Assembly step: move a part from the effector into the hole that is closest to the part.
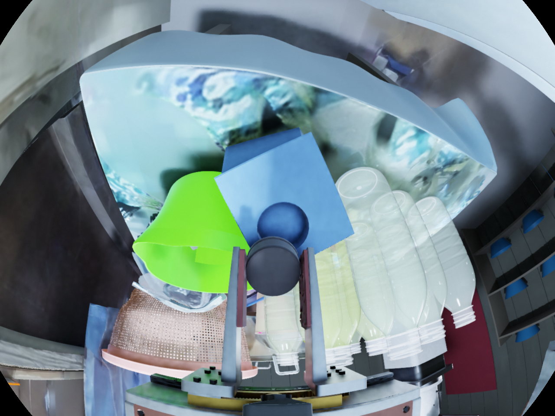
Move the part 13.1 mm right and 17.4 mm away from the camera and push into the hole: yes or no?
No. That move goes the wrong way. Tilt the part's tail end 3° right, pivoting on its leading end. Move the part 13.1 mm right and 17.4 mm toward the camera. Then slide it straight in.
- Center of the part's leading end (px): [272, 260]
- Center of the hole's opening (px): [283, 228]
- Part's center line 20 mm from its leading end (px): [273, 273]
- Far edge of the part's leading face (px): [280, 282]
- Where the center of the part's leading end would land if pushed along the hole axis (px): [272, 257]
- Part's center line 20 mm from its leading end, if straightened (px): [275, 273]
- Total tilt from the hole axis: 3°
